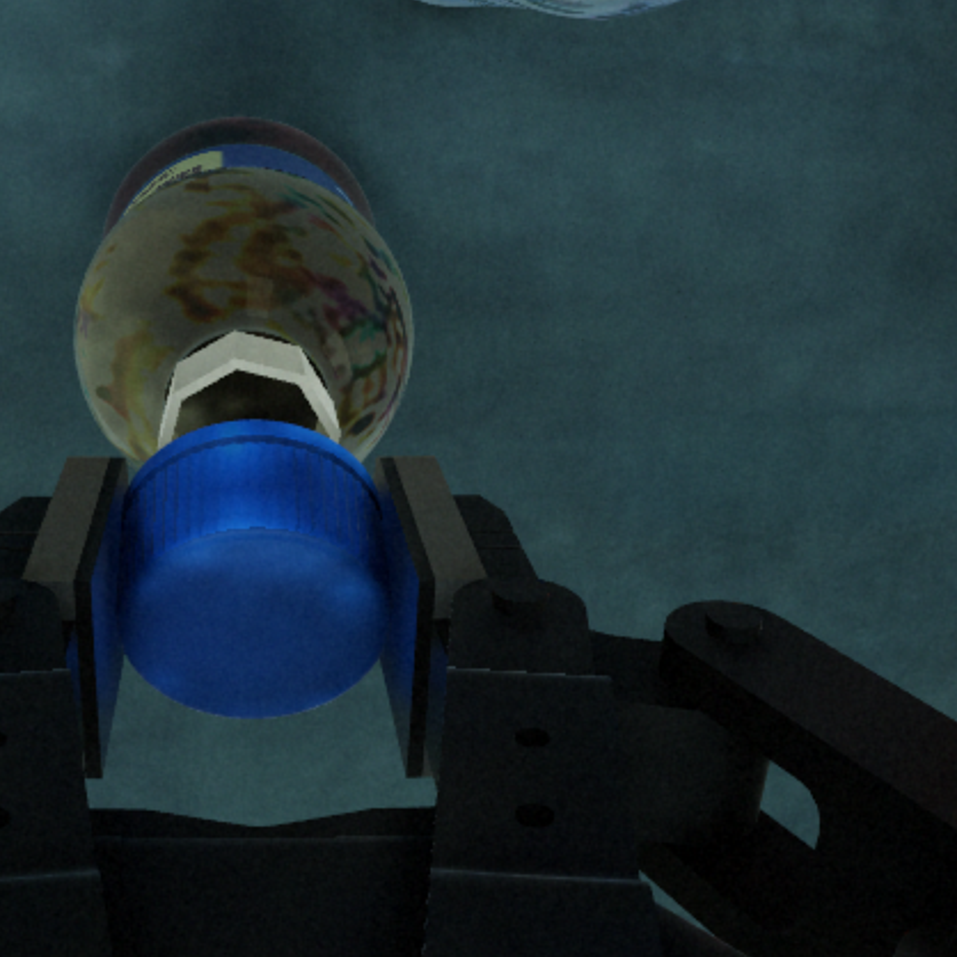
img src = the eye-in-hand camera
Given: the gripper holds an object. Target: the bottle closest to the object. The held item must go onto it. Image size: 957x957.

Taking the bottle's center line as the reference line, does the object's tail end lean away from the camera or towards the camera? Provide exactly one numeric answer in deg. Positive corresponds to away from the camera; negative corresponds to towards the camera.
17
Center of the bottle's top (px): (247, 447)
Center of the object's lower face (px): (251, 524)
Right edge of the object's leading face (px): (382, 519)
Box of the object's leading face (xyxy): [120, 418, 382, 618]
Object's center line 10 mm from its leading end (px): (253, 583)
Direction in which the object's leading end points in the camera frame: [-0.02, -0.59, 0.81]
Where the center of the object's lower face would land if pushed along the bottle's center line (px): (248, 446)
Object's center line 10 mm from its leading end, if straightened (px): (253, 560)
